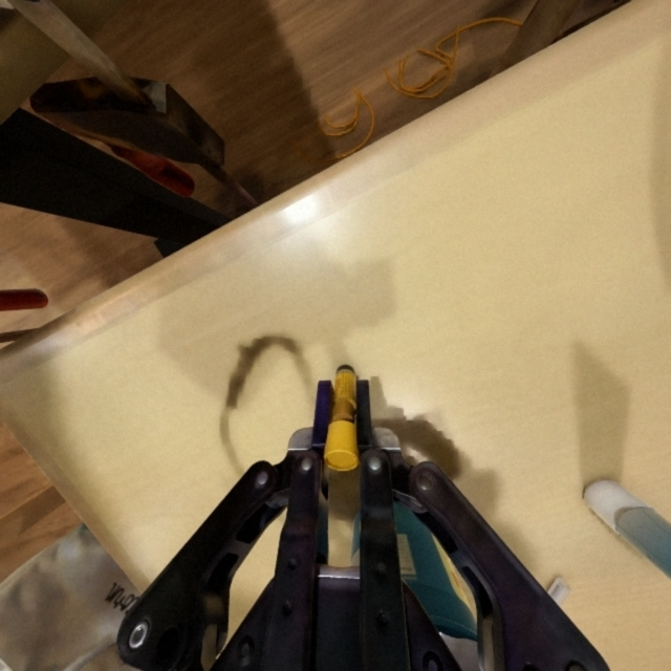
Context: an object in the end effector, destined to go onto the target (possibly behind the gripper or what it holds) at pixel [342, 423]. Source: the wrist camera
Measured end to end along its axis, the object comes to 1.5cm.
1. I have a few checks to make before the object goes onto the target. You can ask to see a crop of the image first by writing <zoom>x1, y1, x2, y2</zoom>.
<zoom>280, 380, 390, 490</zoom>
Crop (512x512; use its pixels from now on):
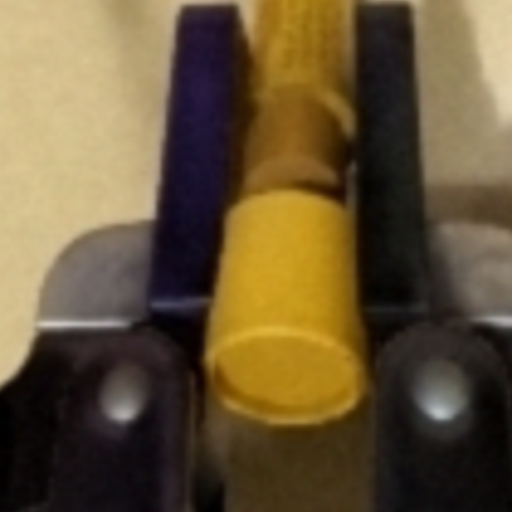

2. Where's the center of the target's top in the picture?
(292, 203)

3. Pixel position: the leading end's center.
(292, 237)

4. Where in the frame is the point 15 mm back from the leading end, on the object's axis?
(284, 377)

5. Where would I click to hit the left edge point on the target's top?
(238, 199)

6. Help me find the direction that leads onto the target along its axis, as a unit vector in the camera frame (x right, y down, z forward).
[0.06, -0.22, 0.97]

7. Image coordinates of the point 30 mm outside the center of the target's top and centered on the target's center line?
(281, 424)

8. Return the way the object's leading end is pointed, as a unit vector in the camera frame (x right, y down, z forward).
[0.07, -0.52, 0.85]

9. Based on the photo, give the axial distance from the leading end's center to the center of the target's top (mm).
3 mm

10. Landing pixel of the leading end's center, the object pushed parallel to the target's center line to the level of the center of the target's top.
(293, 217)

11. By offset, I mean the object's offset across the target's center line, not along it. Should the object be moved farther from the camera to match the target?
No

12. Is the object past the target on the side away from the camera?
Yes

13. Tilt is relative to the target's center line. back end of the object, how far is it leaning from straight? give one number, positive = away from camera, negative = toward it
+18.2°
